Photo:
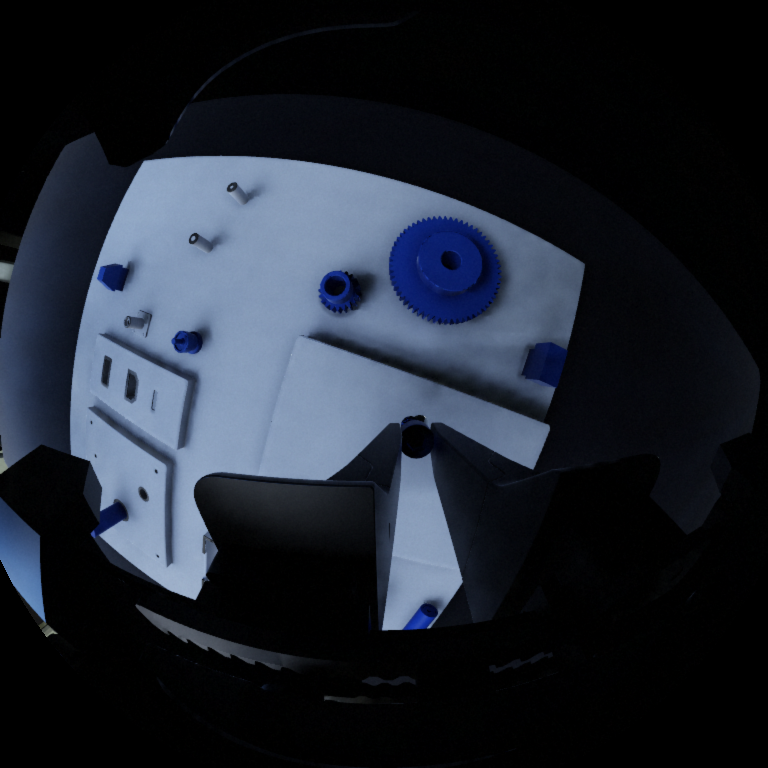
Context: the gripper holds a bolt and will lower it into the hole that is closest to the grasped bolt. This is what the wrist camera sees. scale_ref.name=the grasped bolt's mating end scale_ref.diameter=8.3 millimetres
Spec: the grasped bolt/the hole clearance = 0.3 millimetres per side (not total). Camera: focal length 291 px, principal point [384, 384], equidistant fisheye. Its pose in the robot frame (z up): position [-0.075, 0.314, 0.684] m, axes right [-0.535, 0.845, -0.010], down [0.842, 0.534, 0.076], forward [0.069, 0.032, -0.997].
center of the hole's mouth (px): [419, 423]
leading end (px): [410, 424]
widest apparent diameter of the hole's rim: 18 px
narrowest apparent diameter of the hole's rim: 17 px
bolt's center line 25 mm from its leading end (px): [416, 439]
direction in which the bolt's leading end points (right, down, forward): [0.00, -0.08, 1.00]
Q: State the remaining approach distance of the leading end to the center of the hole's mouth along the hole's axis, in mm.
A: Hard to tell from nearly end-on: about 5 to 21 mm. A look from the side would help.
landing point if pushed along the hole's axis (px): [407, 417]
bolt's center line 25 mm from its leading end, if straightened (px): [415, 439]
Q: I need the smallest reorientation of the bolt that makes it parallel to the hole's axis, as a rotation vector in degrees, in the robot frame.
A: [1, 0, 0]
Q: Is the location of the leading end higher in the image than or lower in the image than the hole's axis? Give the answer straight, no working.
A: higher
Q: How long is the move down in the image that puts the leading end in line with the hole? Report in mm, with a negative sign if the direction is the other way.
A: 3.4
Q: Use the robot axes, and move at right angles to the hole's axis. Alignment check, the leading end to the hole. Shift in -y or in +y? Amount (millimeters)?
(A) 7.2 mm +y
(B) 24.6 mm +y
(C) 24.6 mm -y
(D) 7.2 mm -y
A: A
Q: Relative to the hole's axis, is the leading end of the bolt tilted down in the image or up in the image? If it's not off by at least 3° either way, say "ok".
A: ok
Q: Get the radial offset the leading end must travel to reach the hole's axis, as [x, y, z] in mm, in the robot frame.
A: [-0.5, 7.2, 0.0]
